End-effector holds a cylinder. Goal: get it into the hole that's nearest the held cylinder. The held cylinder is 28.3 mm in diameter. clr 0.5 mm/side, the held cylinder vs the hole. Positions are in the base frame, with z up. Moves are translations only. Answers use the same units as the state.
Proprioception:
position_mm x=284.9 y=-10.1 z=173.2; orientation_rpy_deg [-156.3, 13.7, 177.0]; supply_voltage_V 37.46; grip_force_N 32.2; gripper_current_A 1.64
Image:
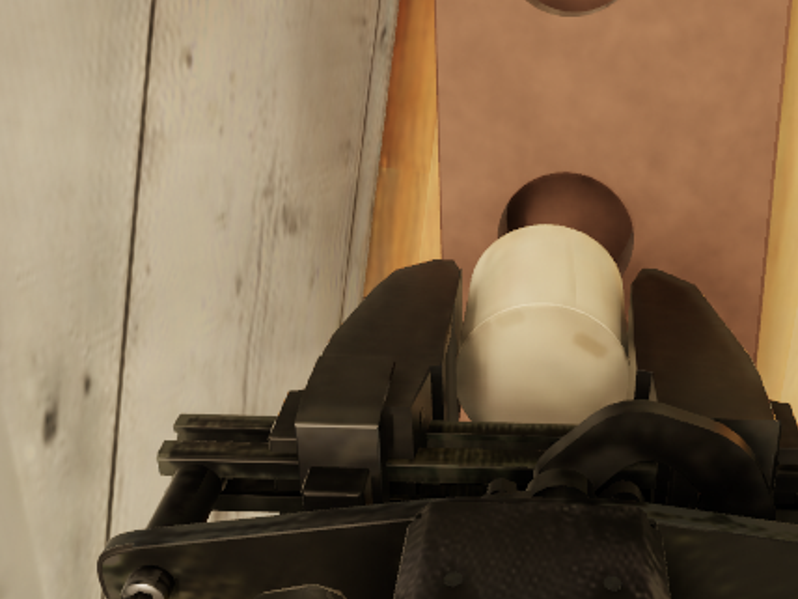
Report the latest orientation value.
[-156.3, 13.7, 177.0]
